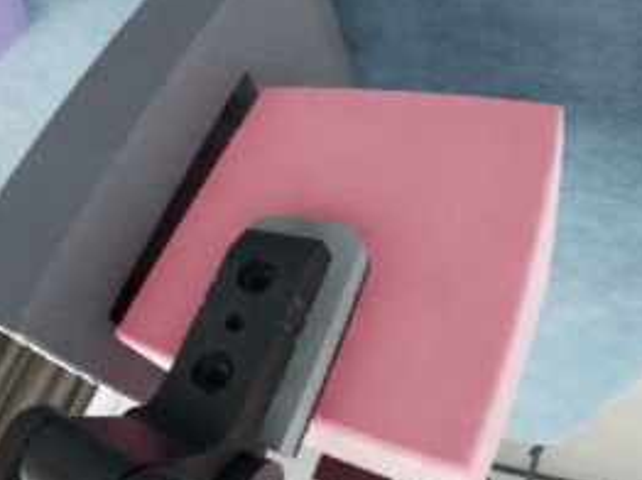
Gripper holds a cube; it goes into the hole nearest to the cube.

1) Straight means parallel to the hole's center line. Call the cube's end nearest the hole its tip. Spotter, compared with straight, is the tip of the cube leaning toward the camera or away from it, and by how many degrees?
Away from the camera, 4°
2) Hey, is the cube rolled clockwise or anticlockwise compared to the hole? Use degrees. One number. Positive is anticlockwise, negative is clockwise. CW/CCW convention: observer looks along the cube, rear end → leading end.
0
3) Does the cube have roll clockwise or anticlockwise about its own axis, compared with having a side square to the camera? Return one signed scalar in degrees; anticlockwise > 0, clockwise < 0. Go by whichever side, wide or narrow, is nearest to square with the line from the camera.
-21
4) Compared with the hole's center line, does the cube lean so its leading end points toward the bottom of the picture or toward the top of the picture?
Up
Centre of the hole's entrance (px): (241, 256)
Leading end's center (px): (255, 273)
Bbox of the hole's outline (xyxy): [106, 69, 317, 408]
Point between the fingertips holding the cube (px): (365, 319)
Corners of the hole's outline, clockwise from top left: (246, 69), (317, 221), (237, 408), (106, 316)
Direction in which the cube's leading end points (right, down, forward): [-0.82, -0.18, 0.54]
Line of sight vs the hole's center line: 60°
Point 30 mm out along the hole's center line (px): (344, 279)
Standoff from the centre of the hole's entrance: 5 mm
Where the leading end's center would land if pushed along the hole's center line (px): (238, 269)
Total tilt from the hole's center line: 5°
